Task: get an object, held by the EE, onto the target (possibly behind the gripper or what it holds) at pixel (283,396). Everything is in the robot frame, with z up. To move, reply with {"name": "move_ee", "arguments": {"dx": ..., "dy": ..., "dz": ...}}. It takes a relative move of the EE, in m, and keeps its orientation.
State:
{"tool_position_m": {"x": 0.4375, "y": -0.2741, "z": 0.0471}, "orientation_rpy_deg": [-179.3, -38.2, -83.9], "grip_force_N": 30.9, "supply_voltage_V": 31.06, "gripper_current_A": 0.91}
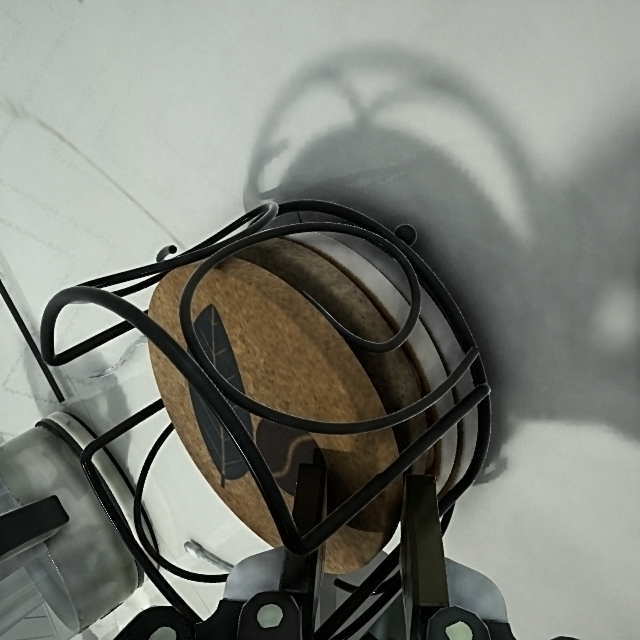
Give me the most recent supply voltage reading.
31.06 V
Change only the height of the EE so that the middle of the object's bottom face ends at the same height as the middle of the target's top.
{"name": "move_ee", "arguments": {"dx": 0.0000, "dy": 0.0000, "dz": -0.0109}}
